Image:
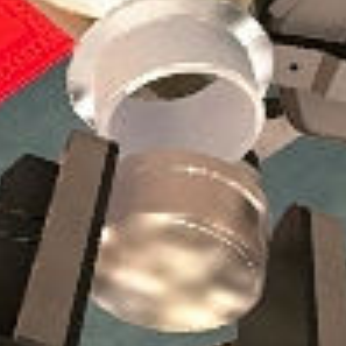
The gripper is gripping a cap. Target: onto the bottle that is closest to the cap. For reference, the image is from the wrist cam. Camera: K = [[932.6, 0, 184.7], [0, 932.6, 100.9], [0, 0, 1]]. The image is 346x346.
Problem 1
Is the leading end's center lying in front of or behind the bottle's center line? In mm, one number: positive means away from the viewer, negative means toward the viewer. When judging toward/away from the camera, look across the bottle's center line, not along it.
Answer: 13
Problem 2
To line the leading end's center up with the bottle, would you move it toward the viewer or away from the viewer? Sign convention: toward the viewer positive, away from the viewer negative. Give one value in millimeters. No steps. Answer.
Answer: 13
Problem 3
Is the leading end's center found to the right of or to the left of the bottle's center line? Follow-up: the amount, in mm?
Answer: 3 mm left
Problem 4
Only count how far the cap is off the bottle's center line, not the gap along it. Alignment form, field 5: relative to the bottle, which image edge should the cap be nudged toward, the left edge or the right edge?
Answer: Right edge
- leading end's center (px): x=177, y=213
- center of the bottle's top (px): x=182, y=128
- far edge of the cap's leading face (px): x=187, y=271
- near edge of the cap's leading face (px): x=166, y=147
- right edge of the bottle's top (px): x=266, y=113
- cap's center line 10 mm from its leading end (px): x=171, y=266
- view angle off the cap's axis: 49 degrees
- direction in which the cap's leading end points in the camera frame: [0.09, -0.67, 0.74]
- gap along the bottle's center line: 5 mm
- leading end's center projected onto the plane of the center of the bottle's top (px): x=173, y=186
